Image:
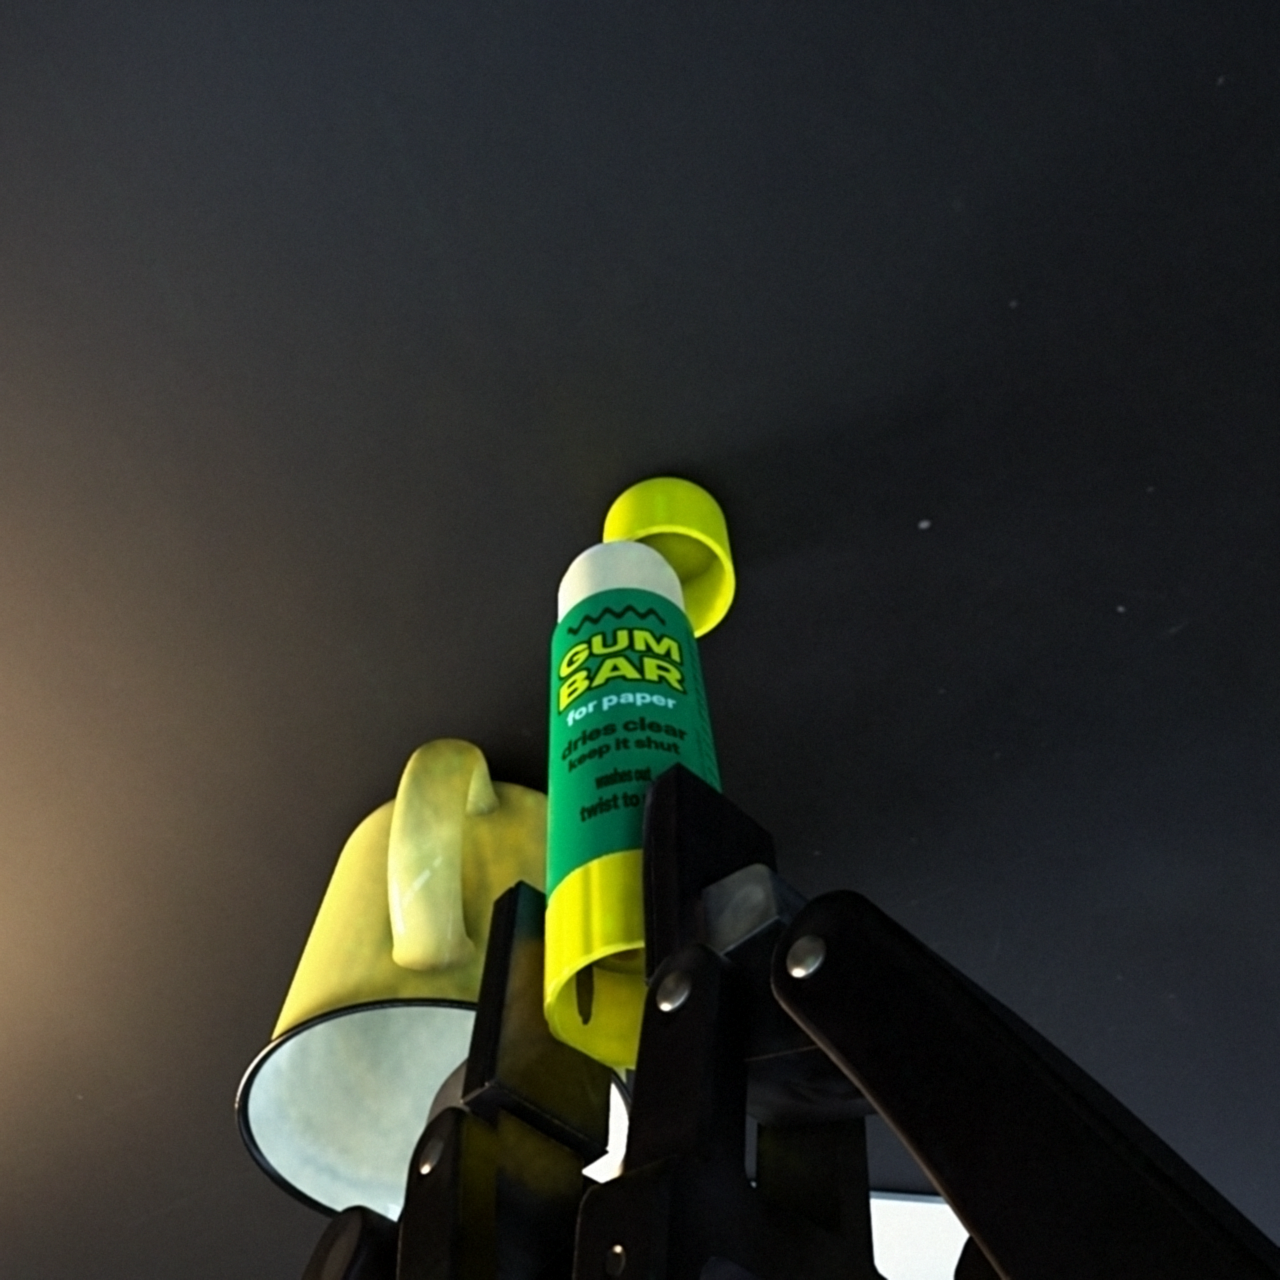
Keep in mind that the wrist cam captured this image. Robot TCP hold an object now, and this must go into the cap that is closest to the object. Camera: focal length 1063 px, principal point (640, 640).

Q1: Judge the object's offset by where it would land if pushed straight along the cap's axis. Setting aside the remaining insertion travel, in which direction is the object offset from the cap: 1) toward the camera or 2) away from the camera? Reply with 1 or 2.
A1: 1
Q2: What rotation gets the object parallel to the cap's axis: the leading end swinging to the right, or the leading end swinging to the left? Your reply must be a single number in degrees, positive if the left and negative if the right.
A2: -3.3
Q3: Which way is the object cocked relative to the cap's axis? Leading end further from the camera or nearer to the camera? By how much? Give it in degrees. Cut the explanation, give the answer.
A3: Nearer, 3.5 degrees
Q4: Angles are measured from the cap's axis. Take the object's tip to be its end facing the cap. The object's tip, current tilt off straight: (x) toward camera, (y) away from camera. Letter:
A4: x
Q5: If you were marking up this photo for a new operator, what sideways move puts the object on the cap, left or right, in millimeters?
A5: Right, 10.7 mm
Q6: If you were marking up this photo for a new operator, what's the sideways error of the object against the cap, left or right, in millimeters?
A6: Left, 10.7 mm
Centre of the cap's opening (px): (667, 586)
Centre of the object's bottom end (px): (619, 586)
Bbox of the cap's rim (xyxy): [606, 531, 728, 638]
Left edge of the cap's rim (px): (606, 586)
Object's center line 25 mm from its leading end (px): (624, 652)
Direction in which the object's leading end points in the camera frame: [-0.05, -0.58, 0.82]
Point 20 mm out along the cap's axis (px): (669, 632)
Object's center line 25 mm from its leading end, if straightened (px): (617, 646)
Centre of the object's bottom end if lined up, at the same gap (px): (667, 593)
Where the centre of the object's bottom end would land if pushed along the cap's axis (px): (620, 579)
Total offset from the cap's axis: 10.9 mm
